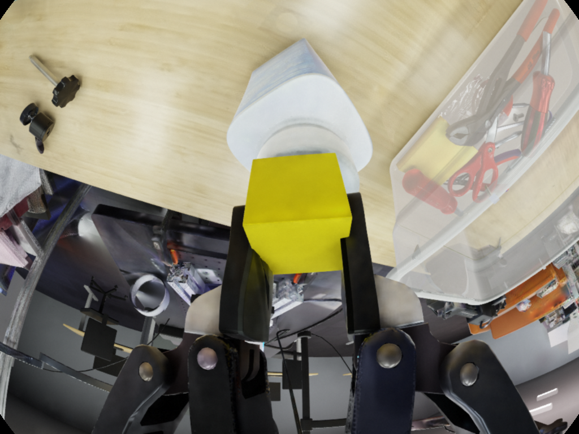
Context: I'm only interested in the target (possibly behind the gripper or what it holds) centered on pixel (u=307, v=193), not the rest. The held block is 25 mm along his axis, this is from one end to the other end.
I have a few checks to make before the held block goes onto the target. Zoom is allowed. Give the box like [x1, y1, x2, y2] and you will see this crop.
[140, 0, 420, 280]
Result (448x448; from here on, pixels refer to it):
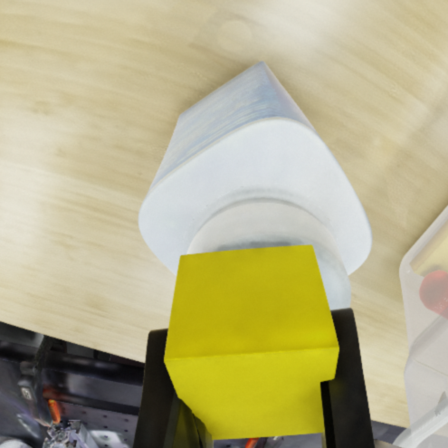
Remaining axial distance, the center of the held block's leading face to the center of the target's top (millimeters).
4 mm
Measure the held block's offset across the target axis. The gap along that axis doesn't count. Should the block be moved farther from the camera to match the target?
Yes
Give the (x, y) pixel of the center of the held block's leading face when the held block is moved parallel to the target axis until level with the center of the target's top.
(250, 285)
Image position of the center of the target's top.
(267, 309)
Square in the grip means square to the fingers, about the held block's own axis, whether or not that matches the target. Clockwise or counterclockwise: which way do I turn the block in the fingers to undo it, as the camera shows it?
counterclockwise
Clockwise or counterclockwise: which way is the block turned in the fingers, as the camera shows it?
clockwise
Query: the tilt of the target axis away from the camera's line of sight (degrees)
44
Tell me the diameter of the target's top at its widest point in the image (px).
171
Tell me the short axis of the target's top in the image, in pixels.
126
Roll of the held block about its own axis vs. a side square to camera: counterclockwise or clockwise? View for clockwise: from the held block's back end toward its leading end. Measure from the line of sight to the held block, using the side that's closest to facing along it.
counterclockwise
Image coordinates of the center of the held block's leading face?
(251, 297)
